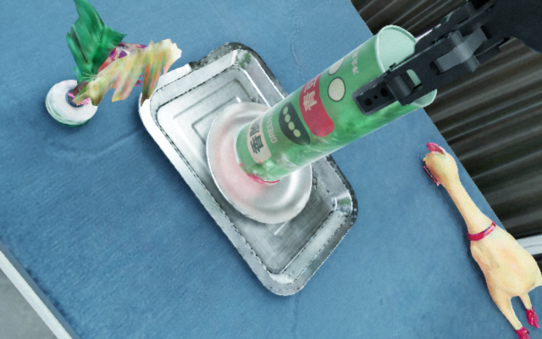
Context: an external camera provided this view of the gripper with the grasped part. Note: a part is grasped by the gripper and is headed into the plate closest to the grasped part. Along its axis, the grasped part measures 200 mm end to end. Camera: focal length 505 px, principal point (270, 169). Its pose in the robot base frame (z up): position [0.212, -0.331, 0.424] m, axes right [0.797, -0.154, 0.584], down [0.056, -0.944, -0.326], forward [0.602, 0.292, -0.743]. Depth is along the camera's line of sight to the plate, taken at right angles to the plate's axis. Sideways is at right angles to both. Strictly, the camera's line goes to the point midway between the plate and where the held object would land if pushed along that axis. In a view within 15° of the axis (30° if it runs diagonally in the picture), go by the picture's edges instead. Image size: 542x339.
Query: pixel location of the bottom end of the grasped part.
(260, 153)
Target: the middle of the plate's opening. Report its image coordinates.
(263, 160)
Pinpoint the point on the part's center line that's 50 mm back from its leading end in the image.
(289, 136)
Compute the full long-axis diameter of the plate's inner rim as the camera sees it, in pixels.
124 px
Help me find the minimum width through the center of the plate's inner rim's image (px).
92 px
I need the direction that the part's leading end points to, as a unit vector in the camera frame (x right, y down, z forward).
[-0.59, 0.32, 0.74]
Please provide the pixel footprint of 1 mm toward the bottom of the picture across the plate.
0.9
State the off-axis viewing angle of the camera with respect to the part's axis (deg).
42°
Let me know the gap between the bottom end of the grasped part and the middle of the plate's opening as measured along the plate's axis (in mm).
3.4 mm
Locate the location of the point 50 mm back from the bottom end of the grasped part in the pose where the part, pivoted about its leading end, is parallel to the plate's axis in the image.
(289, 136)
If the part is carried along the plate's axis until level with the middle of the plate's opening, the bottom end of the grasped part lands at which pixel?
(258, 154)
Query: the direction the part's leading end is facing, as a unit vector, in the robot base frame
[0.00, 0.00, -1.00]
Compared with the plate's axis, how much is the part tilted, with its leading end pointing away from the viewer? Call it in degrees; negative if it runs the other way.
0
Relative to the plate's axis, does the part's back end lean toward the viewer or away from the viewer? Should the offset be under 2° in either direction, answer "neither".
neither
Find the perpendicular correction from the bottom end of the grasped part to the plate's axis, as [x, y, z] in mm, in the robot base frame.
[4.7, -6.0, 0.0]
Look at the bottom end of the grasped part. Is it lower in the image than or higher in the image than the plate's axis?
higher
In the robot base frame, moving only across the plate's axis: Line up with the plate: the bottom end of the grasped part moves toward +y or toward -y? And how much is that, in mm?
-y, 6.0 mm
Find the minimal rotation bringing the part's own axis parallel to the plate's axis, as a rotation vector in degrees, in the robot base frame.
[0, 0, 0]
